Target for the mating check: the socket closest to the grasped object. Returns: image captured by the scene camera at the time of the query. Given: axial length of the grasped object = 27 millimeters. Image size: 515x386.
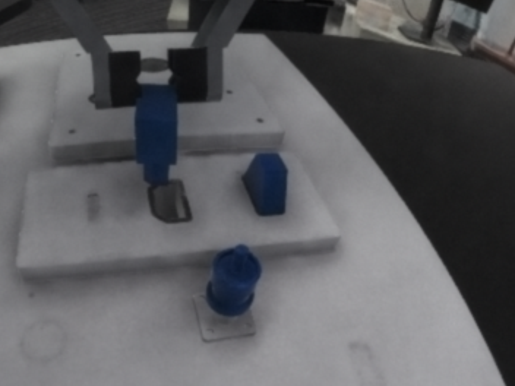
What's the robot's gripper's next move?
Swing the grasped object's upper end 2 degrees away from the camera, pivoting on its lower end. Move the grasped object 4.8 mm right. Then push it straight in.
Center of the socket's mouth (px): (168, 200)
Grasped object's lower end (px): (155, 168)
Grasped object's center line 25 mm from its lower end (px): (158, 106)
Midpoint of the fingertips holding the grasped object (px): (156, 106)
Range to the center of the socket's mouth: 14.7 cm
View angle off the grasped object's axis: 49 degrees
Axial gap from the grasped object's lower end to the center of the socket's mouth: 15.0 mm
